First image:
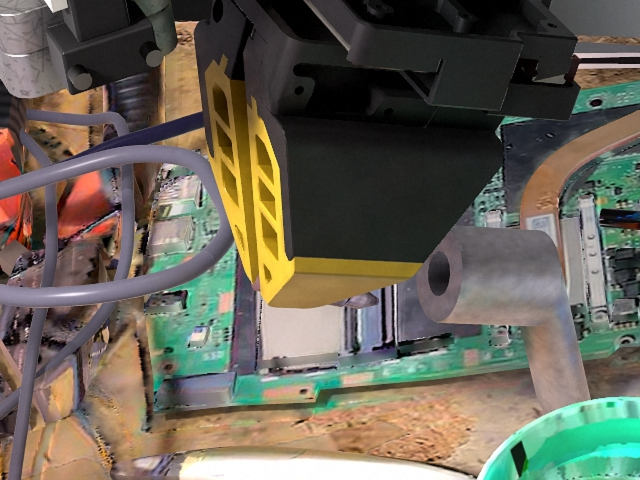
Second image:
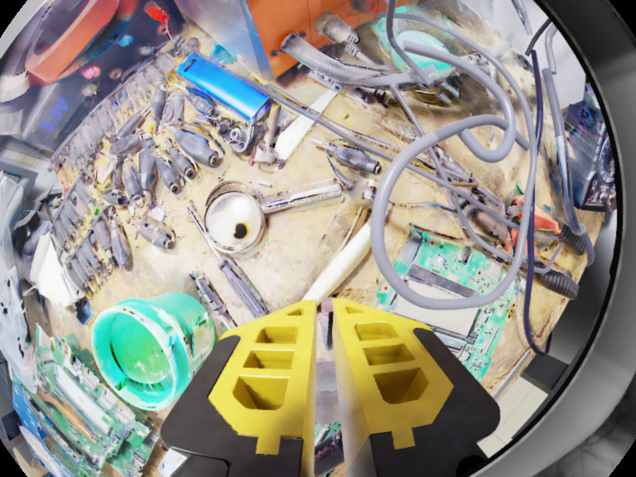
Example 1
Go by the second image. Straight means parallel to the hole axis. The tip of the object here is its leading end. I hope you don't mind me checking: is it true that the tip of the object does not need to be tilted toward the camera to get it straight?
No
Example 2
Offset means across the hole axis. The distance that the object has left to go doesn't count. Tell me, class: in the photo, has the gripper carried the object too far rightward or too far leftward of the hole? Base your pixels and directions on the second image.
It has carried it too far leftward.
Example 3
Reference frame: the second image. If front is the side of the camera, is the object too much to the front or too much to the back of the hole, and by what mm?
Too much to the back, 9 mm.
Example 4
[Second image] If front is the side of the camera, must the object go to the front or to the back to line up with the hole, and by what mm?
To the front, 9 mm.
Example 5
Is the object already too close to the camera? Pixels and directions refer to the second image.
No
